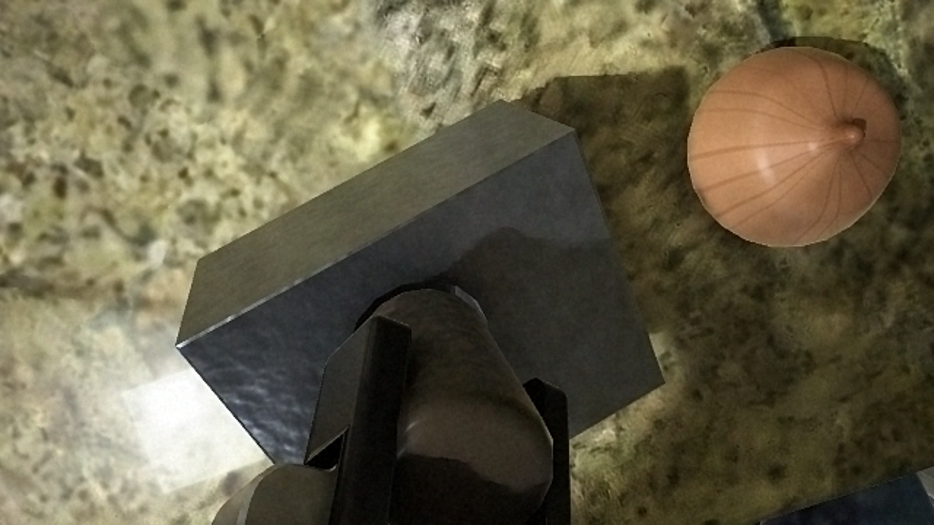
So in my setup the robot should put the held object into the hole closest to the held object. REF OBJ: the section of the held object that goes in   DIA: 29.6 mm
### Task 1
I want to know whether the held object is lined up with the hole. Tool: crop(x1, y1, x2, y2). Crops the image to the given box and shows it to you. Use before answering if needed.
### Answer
crop(240, 165, 600, 525)
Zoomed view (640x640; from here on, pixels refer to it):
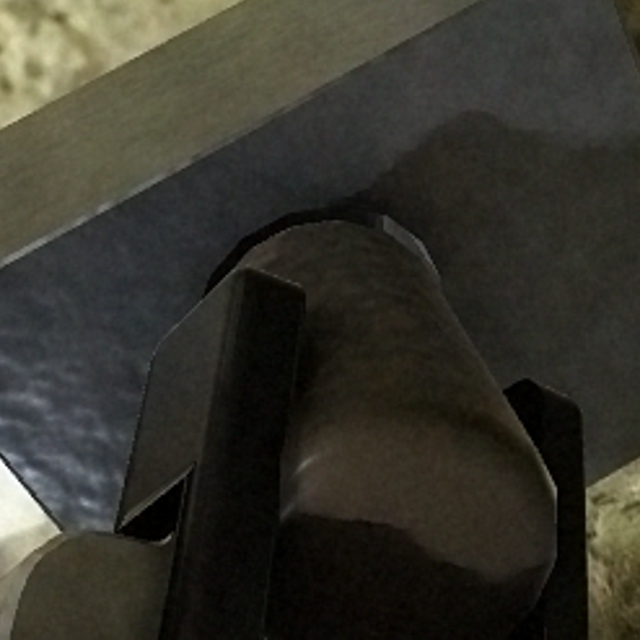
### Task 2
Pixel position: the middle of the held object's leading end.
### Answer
(320, 318)
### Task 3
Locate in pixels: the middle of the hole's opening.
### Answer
(323, 322)
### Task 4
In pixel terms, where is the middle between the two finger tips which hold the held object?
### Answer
(372, 368)
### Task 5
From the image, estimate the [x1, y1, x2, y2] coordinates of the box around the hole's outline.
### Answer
[196, 208, 441, 427]
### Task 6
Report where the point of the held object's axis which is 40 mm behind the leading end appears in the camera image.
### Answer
(393, 516)
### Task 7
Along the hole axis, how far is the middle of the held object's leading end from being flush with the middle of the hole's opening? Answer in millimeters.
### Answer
2 mm
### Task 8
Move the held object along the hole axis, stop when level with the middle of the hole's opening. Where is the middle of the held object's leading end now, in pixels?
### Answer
(317, 310)
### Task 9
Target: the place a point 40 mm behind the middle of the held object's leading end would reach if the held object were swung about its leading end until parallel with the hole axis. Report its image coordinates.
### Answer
(414, 524)
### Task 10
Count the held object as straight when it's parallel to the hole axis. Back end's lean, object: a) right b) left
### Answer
b
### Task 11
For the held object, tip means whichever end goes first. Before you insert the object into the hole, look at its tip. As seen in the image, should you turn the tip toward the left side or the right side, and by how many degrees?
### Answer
The left side, 2 degrees
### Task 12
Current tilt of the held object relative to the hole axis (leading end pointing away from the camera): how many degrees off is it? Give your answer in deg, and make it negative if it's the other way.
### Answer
+3
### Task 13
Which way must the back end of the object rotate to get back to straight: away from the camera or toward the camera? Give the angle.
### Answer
Away from the camera, 3°
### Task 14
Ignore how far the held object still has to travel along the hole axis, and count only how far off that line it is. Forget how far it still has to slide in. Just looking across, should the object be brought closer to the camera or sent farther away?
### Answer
farther away
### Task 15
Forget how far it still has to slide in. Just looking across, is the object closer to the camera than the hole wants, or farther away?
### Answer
closer
